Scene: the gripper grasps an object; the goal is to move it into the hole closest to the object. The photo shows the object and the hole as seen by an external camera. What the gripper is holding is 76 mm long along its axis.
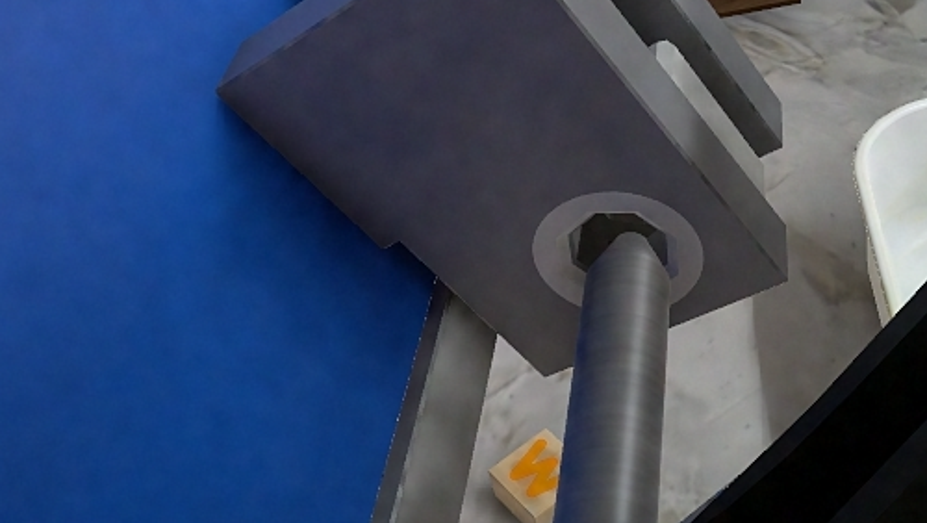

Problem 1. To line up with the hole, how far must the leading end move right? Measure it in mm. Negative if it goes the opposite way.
-1.1

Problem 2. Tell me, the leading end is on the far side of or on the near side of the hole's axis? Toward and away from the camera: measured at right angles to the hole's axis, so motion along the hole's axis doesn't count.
near side

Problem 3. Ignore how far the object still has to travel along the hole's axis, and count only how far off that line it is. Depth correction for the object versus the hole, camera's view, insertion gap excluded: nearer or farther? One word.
farther

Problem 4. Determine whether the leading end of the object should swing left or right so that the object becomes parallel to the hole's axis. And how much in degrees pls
0.3° right

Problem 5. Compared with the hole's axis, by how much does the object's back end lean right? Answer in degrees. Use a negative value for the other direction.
0.3
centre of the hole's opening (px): (617, 256)
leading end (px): (631, 242)
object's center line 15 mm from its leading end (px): (619, 375)
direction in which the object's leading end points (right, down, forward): [0.11, -0.67, 0.74]
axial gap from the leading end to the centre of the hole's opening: 6.2 mm
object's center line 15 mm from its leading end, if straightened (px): (617, 378)
